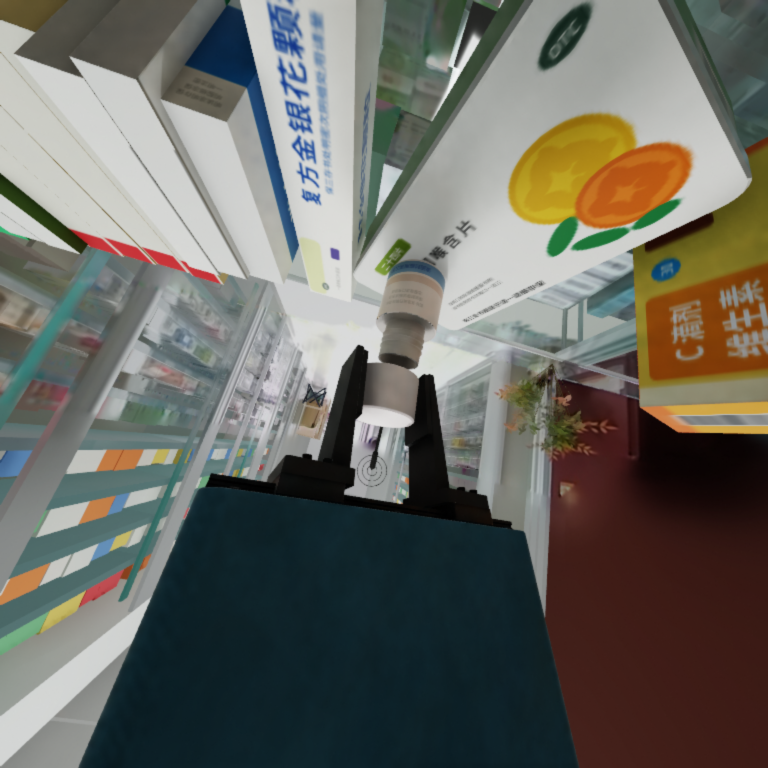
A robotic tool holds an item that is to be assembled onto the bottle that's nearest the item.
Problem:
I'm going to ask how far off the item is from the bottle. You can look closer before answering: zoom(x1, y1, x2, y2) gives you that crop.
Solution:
zoom(320, 330, 440, 450)
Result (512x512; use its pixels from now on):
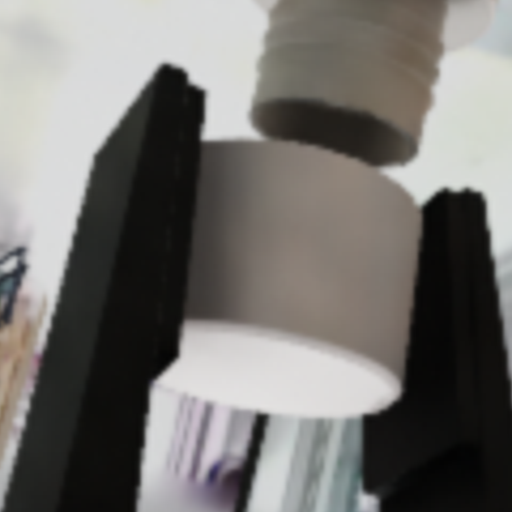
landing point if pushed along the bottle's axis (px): x=302, y=128
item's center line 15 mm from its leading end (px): x=268, y=298

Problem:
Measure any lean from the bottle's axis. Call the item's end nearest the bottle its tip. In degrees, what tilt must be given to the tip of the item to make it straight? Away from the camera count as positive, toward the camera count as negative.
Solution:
-7°

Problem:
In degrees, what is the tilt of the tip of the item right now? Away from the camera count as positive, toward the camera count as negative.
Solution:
+7°
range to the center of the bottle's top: 16.6 cm

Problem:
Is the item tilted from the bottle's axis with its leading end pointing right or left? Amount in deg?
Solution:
left, 3°

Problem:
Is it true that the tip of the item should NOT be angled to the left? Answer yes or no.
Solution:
yes

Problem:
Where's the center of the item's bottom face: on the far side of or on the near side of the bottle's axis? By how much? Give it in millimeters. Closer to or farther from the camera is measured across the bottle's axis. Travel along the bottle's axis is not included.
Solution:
0 mm
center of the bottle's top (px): x=332, y=136
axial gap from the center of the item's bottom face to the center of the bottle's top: 12 mm
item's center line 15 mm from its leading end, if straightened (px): x=261, y=300
